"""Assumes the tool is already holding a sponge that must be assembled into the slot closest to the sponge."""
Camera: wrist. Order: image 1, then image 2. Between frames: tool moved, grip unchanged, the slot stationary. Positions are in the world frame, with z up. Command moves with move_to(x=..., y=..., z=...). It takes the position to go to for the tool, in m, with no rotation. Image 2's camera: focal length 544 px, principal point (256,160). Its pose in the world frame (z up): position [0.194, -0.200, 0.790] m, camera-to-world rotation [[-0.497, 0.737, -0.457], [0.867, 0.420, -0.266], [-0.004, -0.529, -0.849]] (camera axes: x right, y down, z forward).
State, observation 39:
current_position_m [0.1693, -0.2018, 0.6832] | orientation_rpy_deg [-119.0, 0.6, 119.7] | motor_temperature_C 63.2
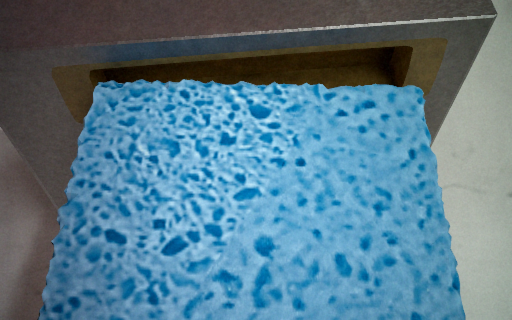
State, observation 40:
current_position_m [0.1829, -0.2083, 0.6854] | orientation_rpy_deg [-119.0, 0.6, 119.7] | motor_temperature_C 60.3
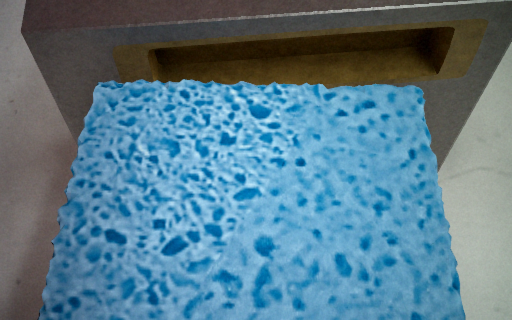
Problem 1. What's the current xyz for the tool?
[0.1829, -0.2083, 0.6854]
